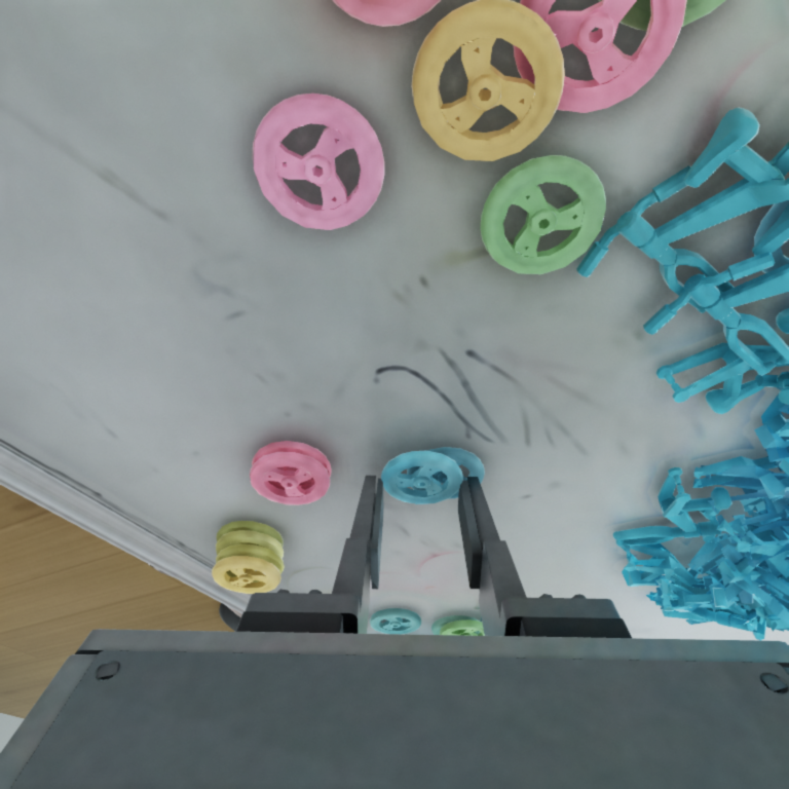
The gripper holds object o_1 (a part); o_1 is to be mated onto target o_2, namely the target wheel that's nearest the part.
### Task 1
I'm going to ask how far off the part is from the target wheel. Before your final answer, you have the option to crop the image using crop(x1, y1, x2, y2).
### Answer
crop(310, 360, 540, 590)
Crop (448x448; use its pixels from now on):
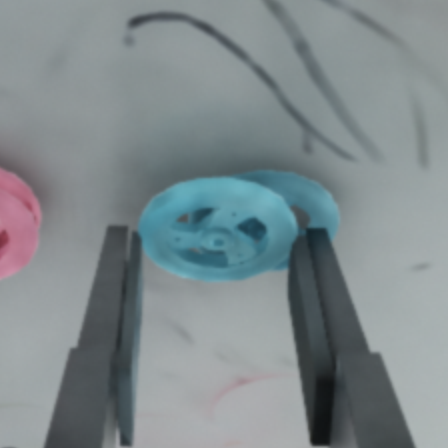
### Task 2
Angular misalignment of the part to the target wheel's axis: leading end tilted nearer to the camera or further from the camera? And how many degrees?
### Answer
1° nearer
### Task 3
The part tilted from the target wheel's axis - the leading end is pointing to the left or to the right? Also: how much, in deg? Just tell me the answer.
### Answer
1° right
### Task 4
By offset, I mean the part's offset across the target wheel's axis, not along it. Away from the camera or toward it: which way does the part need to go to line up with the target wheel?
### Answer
away
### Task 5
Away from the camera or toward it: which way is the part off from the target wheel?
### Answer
toward
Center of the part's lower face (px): [217, 221]
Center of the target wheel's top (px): [263, 233]
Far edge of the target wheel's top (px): [265, 276]
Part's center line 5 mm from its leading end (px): [217, 242]
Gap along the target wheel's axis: 2.1 mm
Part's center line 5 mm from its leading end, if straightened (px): [218, 242]
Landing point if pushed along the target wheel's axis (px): [217, 212]
